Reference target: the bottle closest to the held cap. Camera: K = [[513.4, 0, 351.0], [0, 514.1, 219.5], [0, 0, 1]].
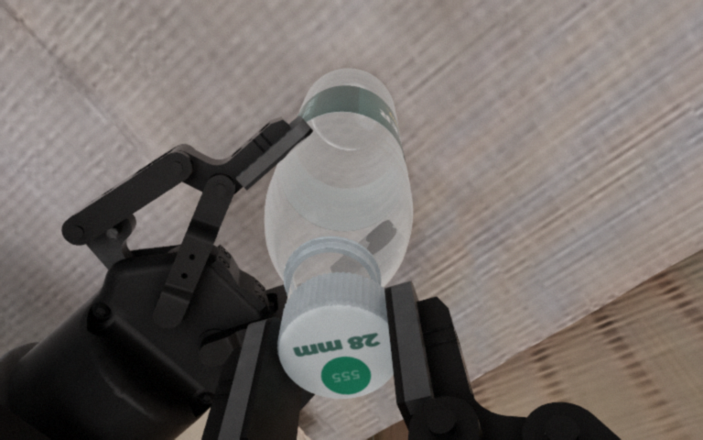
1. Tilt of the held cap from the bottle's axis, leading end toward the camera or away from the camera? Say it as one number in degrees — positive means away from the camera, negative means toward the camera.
0
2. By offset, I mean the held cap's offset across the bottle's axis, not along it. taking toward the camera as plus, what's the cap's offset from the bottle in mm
+9 mm
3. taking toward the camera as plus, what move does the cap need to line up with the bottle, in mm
-9 mm
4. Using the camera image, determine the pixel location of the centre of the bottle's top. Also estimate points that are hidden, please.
(329, 310)
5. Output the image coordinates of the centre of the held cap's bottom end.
(341, 320)
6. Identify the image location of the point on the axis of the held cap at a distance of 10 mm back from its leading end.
(339, 345)
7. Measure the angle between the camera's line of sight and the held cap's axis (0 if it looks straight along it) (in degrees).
38
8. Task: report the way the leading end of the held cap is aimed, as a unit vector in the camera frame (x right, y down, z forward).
[0.02, -0.44, 0.90]
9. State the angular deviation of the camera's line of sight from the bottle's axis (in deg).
37
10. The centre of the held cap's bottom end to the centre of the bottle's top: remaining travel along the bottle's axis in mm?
15 mm
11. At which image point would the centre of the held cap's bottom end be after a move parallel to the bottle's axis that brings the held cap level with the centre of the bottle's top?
(343, 288)
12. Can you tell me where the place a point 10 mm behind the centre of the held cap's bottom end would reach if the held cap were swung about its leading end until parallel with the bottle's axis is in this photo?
(339, 345)
